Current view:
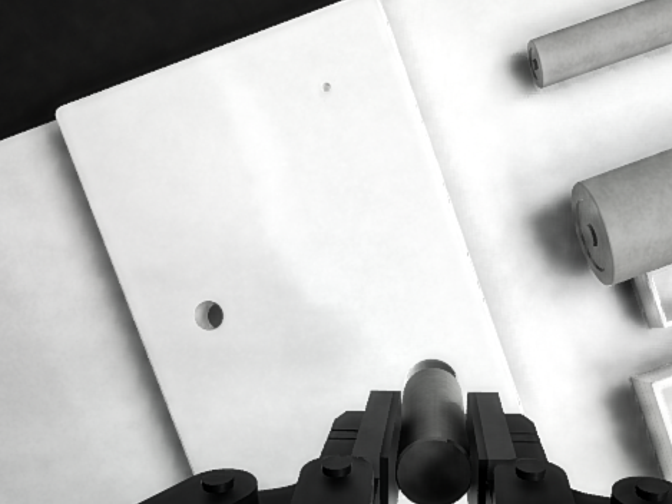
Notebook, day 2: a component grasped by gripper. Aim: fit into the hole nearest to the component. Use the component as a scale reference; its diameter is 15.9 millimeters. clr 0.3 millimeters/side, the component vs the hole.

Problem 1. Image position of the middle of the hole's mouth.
(431, 385)

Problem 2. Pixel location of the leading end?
(432, 395)

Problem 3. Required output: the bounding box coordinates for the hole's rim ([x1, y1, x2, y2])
[404, 359, 458, 412]

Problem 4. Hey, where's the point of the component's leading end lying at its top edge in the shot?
(432, 367)

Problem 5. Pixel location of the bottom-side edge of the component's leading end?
(432, 423)

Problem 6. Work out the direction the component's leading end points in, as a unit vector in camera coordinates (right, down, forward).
[0.01, -0.30, 0.95]

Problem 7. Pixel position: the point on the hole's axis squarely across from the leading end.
(432, 396)

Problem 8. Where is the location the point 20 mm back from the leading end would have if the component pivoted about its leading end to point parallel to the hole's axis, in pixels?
(433, 404)

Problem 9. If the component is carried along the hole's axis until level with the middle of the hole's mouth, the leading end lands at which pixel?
(431, 385)

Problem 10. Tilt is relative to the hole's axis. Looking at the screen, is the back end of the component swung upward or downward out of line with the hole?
downward

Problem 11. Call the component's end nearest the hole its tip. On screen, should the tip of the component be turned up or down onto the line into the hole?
down

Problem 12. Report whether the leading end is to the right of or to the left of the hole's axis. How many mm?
left, 0.1 mm

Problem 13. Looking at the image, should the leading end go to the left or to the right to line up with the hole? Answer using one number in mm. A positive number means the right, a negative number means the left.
0.1

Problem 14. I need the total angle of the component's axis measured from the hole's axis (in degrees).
13°
